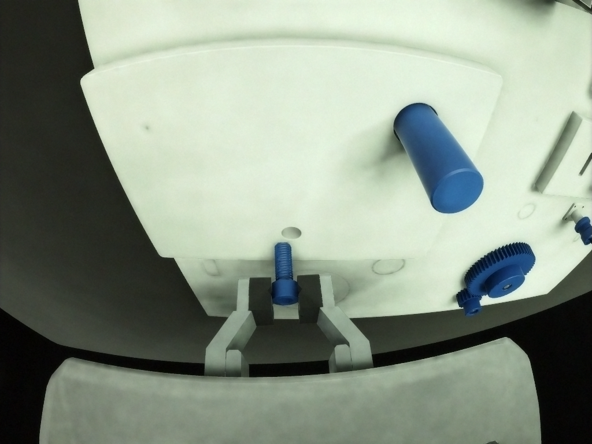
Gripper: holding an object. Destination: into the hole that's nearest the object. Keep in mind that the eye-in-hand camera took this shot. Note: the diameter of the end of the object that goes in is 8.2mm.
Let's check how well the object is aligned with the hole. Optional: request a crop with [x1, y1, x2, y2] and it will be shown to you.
[230, 210, 340, 320]
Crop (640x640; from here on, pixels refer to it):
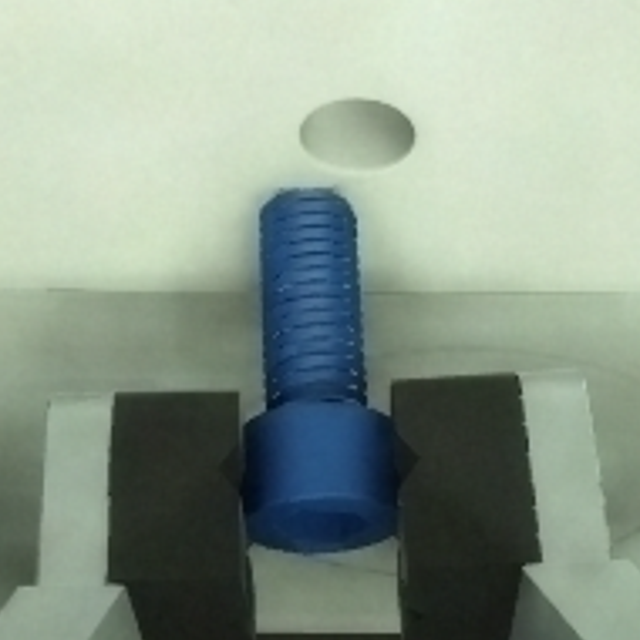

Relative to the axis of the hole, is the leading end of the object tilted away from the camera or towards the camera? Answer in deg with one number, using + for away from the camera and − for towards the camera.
-6.1

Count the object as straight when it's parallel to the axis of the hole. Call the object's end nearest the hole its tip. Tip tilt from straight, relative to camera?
6.1° toward the camera.

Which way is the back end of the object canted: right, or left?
It's canted right.

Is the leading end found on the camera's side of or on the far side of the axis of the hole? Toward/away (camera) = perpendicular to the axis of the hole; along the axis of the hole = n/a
Far side
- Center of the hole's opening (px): [357, 138]
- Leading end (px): [307, 213]
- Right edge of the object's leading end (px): [357, 211]
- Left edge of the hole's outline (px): [300, 137]
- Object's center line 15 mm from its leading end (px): [316, 374]
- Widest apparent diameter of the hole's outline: 113 px
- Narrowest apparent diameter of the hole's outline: 72 px
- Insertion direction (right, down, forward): [0.00, -0.74, 0.67]
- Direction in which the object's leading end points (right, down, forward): [-0.07, -0.81, 0.59]
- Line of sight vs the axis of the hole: 50.2°
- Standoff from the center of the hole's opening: 1.1 mm
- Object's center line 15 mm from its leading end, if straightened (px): [302, 364]
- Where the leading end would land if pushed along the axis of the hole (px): [308, 203]
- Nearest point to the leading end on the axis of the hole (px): [357, 149]
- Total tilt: 7.5°
